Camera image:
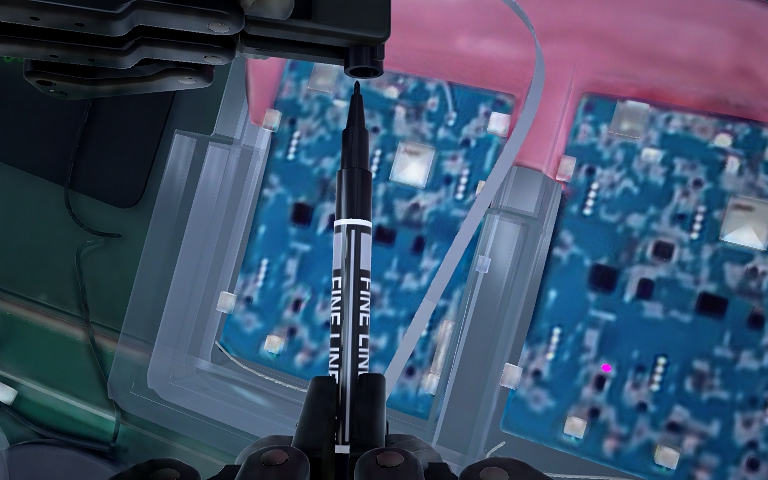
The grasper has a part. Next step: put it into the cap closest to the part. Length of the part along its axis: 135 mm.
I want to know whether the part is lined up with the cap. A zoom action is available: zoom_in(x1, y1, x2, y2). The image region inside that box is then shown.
zoom_in(280, 40, 450, 210)
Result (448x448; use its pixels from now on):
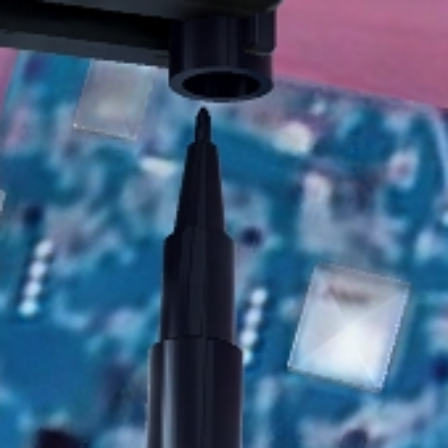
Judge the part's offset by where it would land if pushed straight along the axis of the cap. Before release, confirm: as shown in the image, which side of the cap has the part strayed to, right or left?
Left
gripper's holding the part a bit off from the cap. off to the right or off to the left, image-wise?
to the left
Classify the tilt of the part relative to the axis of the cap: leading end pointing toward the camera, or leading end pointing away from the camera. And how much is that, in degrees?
Away, 6°
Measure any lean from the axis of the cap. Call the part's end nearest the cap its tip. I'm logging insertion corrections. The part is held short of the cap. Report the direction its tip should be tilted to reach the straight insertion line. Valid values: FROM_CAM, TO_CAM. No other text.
TO_CAM
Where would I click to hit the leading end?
(203, 107)
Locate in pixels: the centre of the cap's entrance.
(220, 84)
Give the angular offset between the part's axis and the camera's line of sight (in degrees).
65°
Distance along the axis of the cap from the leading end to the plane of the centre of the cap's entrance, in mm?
3 mm
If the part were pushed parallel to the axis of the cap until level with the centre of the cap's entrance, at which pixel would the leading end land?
(204, 83)
